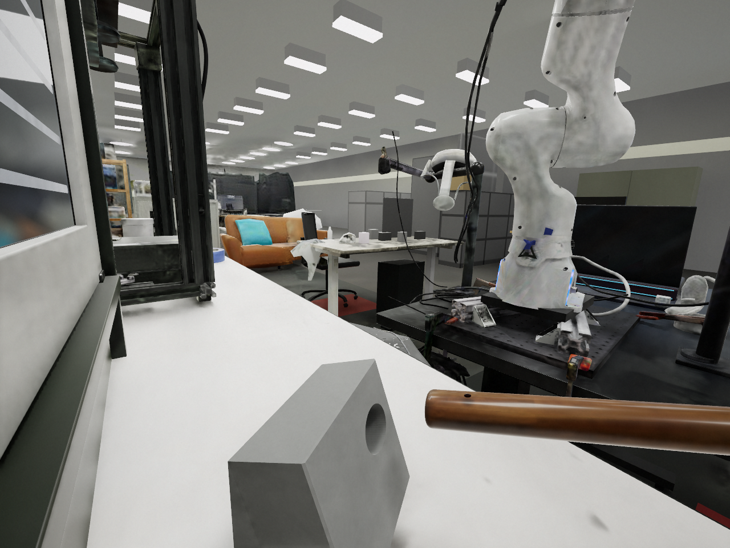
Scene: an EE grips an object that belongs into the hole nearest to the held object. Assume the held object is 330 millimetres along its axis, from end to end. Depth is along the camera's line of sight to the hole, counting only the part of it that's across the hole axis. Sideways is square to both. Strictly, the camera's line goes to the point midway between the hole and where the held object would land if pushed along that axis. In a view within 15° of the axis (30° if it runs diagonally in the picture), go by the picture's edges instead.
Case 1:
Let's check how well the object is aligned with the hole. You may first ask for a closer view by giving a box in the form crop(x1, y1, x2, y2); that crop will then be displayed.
crop(310, 248, 610, 548)
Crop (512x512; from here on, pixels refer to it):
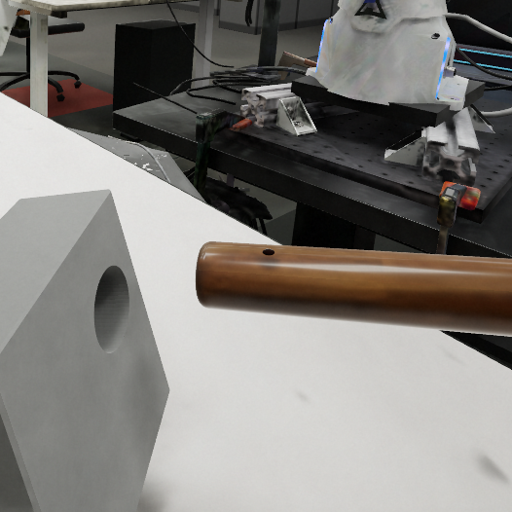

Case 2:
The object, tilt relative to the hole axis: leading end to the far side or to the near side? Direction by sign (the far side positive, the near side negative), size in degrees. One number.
-3.7

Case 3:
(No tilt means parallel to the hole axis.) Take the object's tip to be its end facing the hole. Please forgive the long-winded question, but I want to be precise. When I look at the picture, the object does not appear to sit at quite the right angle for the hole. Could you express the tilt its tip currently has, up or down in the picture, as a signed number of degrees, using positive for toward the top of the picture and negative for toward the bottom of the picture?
+6.3°

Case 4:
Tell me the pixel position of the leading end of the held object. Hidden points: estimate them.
(199, 272)

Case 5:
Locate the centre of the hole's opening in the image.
(112, 307)

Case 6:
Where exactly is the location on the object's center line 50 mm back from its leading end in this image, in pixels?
(461, 293)

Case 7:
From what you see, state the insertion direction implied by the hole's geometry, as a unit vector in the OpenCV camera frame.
[-0.90, 0.20, 0.40]

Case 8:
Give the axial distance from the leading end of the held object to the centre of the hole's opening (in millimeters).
22.4 mm

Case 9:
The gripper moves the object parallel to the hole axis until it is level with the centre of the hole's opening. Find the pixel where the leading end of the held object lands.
(108, 276)

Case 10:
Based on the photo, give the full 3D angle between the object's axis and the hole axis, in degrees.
7.2 degrees
